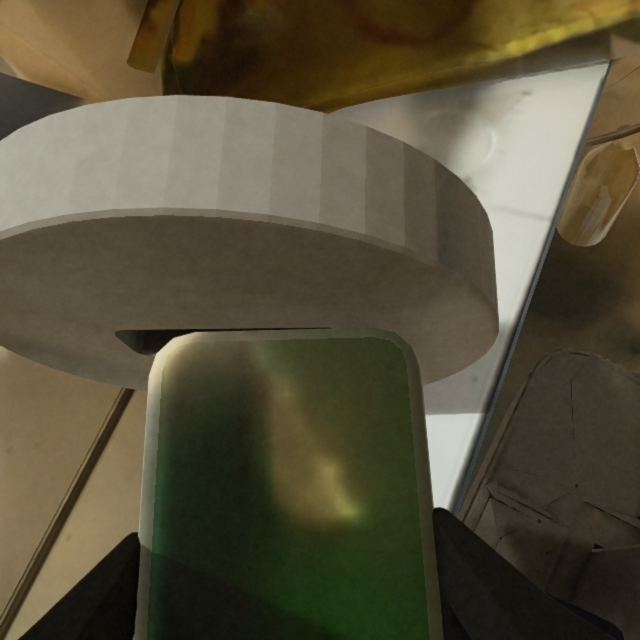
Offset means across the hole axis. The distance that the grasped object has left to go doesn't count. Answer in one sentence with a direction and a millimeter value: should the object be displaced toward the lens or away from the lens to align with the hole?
It should be displaced 25.6 mm away from the lens.
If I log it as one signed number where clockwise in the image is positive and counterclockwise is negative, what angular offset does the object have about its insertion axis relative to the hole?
7°
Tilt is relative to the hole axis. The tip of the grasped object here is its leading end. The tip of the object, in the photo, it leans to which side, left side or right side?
left
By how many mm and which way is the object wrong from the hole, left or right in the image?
10.6 mm right
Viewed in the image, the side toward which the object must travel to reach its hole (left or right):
Left
